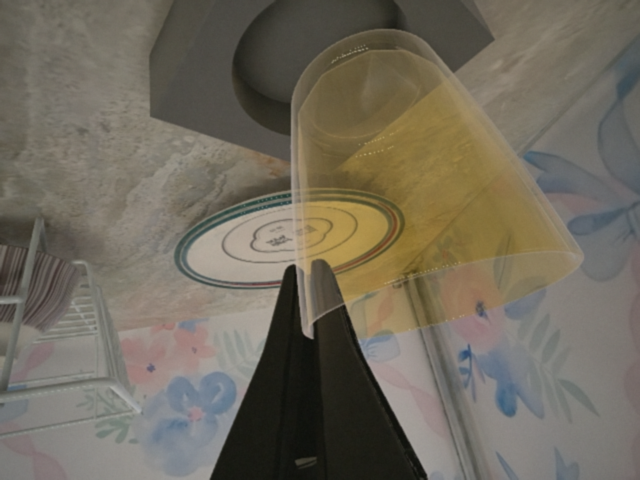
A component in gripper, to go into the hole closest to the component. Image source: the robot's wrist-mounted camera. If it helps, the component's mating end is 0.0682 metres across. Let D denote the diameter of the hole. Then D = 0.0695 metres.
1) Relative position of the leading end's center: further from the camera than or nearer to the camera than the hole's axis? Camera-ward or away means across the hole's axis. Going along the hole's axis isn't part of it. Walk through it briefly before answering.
Leading end at (363, 96), hole at (323, 76)
Gap along the axis ≈ 1.3 mm
Pushed straight in, it lands at (362, 94)
Its miss has a component of 30.0 px further from the camera
Scale that way ≈ 1.85 px/mm
Offset = 30.0 / 1.85 = 16.2 mm
Answer: further
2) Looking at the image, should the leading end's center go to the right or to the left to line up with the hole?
left
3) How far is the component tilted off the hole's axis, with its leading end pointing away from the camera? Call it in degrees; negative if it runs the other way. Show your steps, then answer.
If it were straight, the component would be seen about 48° from end-on
It's seen about 47° from end-on
Its rear end leans 48 - 47 = 1° nearer to the camera, so its leading end points further from the camera
Answer: 1
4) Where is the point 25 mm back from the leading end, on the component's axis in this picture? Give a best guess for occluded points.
(379, 143)
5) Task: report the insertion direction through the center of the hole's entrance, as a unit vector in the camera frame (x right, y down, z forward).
[-0.19, -0.90, 0.39]
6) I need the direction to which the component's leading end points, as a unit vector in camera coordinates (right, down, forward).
[-0.20, -0.89, 0.41]
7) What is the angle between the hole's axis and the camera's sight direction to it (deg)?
44
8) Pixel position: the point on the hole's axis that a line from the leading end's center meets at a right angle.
(324, 79)
